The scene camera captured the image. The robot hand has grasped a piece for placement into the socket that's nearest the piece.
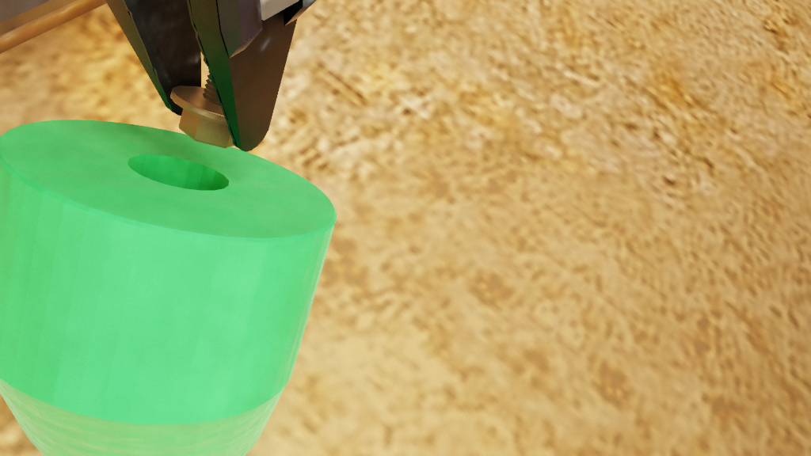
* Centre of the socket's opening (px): [179, 172]
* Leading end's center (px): [209, 137]
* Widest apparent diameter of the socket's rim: 103 px
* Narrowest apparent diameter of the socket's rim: 28 px
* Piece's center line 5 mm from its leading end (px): [215, 115]
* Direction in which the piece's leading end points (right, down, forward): [-0.33, 0.89, 0.32]
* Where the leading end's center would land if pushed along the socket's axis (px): [201, 171]
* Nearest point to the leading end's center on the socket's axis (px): [187, 136]

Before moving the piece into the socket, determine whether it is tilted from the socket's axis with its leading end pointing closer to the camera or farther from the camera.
Farther

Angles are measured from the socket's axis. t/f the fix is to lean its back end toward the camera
false

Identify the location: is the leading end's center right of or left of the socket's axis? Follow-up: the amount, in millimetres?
4.5 mm right

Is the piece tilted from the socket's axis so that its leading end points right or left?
Left

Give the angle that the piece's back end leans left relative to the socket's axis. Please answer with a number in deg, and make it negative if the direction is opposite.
-2

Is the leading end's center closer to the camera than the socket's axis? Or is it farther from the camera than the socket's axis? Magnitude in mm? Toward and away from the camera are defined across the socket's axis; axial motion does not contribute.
4.2 mm farther

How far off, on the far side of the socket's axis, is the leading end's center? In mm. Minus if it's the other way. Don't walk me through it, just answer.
4.2
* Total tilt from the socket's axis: 4°
